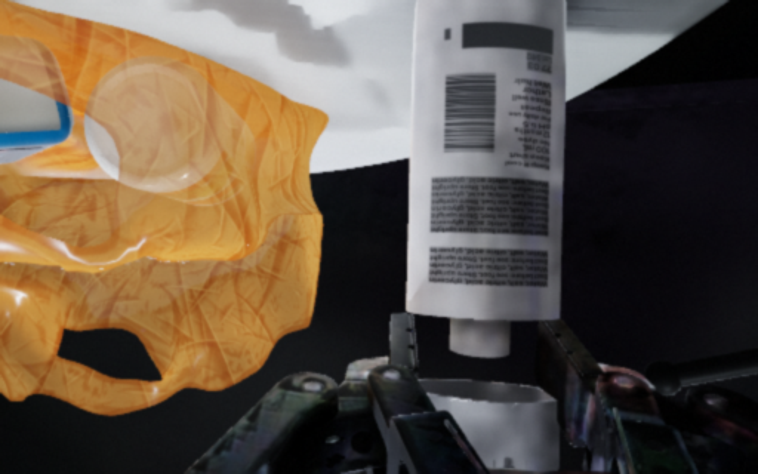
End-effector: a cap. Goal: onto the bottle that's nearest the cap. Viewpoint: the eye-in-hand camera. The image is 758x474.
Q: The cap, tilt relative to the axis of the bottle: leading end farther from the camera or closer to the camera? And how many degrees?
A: 3 deg farther
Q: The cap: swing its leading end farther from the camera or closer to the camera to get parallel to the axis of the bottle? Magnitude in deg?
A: 3 deg closer
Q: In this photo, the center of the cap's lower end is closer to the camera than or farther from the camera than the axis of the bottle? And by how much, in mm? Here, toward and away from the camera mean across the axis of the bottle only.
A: Hard to tell from this view: probably between 3.0 mm closer and 8.0 mm farther. I'd look again from closer, or from another side.
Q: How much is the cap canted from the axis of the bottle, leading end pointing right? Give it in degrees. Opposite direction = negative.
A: 1
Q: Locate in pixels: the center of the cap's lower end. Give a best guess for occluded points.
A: [479, 389]
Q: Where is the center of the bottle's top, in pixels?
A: [479, 351]
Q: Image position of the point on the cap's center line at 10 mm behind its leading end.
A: [478, 422]
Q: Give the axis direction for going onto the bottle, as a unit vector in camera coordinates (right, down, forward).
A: [0.03, -1.00, 0.03]
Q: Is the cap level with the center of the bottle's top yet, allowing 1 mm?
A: no
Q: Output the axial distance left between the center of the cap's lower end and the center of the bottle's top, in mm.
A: 11.2
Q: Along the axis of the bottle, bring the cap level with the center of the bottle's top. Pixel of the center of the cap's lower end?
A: [480, 351]
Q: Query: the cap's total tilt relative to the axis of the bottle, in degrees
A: 3
